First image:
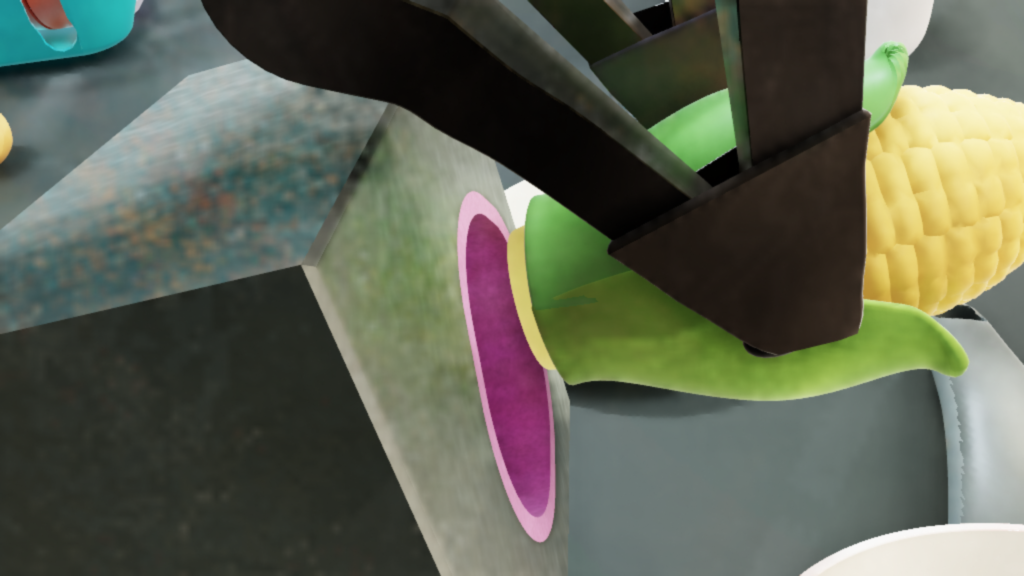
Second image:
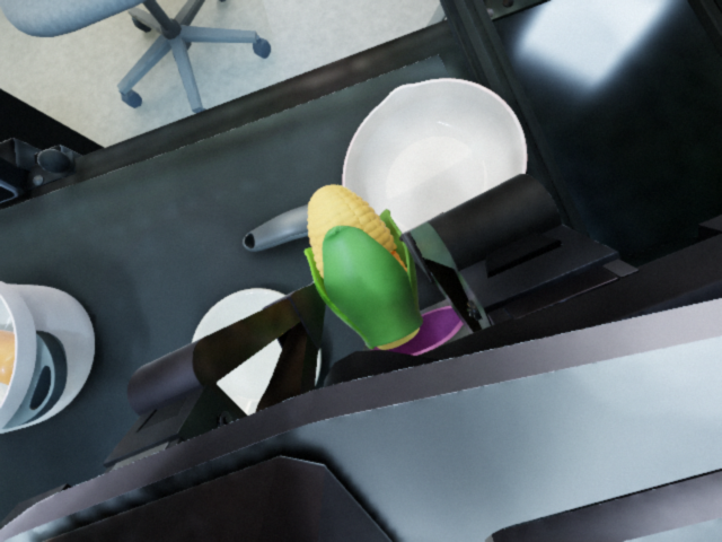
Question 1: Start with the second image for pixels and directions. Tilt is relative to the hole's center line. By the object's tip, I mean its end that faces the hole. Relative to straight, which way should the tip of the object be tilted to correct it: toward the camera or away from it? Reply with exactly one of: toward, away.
toward
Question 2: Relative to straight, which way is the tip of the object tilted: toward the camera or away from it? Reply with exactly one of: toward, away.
away
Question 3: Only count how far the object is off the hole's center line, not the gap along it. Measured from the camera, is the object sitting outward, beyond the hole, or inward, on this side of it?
Inward
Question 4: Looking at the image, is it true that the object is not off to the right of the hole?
Yes
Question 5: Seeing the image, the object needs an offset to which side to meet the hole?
The right
